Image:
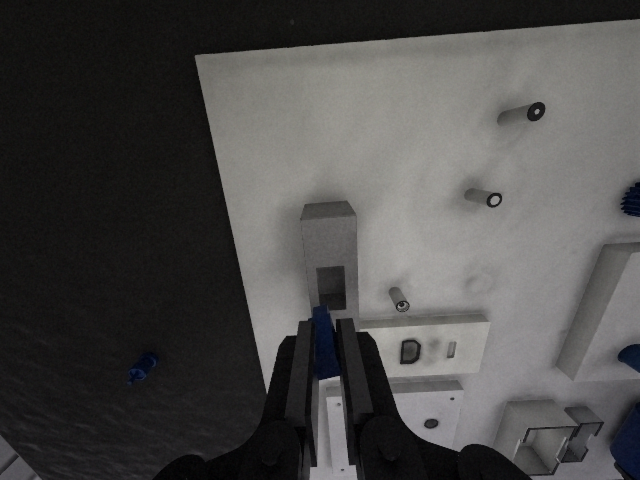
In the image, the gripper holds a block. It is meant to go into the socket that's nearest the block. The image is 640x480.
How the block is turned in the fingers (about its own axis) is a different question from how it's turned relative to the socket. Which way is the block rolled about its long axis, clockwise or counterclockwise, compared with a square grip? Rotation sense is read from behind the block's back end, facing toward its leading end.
Counterclockwise
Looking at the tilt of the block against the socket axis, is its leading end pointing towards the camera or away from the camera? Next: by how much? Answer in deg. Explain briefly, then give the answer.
If it were straight, the block would be seen about 41° from end-on
It's seen about 34° from end-on
Its back end leans 41 - 34 = 7° towards the camera, so its leading end points away from the camera
So: Away, 7 deg
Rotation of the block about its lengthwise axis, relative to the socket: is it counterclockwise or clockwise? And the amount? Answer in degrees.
Counterclockwise, 11 deg
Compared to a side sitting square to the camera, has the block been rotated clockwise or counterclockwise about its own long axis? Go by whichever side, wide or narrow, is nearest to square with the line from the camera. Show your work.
Across its leading end, its midline runs from (318, 324) to (332, 321)
Square to the camera, that would run from (318, 322) to (332, 322)
So it's rolled about 15° counterclockwise
So: Counterclockwise
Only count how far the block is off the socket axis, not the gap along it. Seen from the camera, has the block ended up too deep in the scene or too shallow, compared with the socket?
Too deep
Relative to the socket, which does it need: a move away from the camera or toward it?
toward
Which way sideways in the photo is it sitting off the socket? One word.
left
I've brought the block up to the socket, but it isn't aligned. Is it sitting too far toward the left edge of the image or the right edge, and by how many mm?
The left edge, 4.0 mm
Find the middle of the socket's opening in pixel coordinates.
(331, 289)
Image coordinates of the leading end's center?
(325, 322)
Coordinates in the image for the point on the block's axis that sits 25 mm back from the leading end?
(326, 366)
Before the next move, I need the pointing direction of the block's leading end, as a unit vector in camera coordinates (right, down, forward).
[0.01, -0.24, 0.97]
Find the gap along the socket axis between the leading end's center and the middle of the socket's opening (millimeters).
12.4 mm
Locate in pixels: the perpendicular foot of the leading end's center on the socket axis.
(333, 304)
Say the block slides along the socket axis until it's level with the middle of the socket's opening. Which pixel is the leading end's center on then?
(324, 305)
